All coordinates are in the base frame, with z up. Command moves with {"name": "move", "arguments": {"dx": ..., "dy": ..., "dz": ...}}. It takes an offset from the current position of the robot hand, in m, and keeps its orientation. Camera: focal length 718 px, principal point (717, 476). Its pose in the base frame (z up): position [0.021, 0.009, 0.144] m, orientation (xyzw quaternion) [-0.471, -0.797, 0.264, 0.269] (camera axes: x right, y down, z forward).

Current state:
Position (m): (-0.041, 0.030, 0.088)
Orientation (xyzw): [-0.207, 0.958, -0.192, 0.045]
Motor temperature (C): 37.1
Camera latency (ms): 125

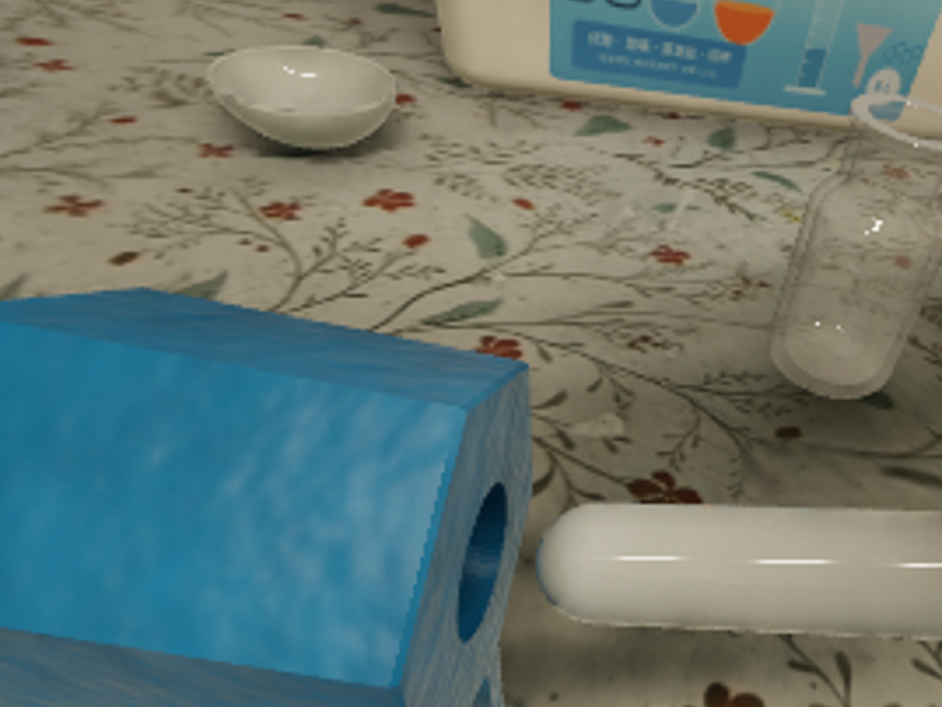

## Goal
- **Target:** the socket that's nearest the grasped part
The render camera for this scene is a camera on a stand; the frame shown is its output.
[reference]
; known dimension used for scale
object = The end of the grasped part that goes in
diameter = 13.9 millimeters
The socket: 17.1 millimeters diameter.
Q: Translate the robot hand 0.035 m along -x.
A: {"name": "move", "arguments": {"dx": -0.035, "dy": 0.000, "dz": 0.000}}

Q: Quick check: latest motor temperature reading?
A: 37.1 C
